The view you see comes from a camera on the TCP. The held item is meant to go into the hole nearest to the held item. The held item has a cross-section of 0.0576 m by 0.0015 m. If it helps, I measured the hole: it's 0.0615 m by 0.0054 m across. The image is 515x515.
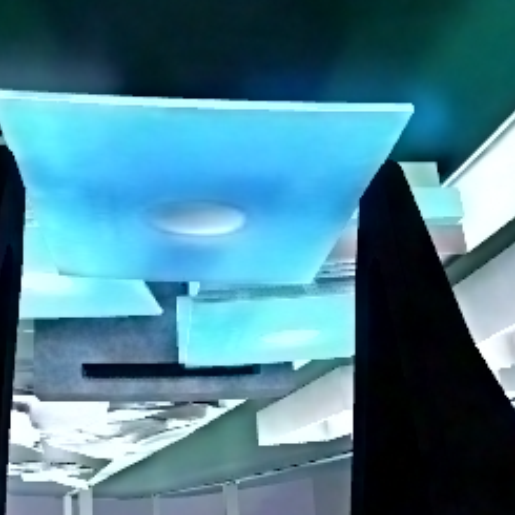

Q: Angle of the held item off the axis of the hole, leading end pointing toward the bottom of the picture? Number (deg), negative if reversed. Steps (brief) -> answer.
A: Leading end at (185, 279)
50 mm back along its center line: (193, 201)
If it were straight, that would be at (203, 197)
The difference has a component of 4.7 px toward the bottom of the picture
At about 5.31 px/mm, that's 4.7 / 5.31 = 0.9 mm
Its rear end leans asin(0.9 / 50) = 1° that way, so its leading end points toward the top of the picture
Final answer: -1
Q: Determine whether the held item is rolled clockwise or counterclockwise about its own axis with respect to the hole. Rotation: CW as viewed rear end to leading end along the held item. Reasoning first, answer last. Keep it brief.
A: Across its leading end, its midline runs from (59, 273) to (310, 280)
Matched to the hole, that would run from (59, 280) to (310, 273)
So it's rolled about 4° clockwise
Final answer: clockwise
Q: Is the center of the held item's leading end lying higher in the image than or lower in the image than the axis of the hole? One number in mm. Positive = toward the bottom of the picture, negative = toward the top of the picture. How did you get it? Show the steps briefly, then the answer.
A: Leading end at (185, 279), hole at (171, 370)
Gap along the axis ≈ 102.0 mm
Pushed straight in, it lands at (167, 361)
Its miss has a component of 8.8 px toward the top of the picture
Scale that way ≈ 2.75 px/mm
Offset = 8.8 / 2.75 = 3.2 mm
Final answer: -3.2
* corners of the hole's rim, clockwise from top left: (81, 362), (259, 359), (260, 374), (81, 377)
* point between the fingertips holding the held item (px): (196, 167)
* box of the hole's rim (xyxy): [81, 359, 260, 377]
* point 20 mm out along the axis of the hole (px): (174, 359)
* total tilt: 2°
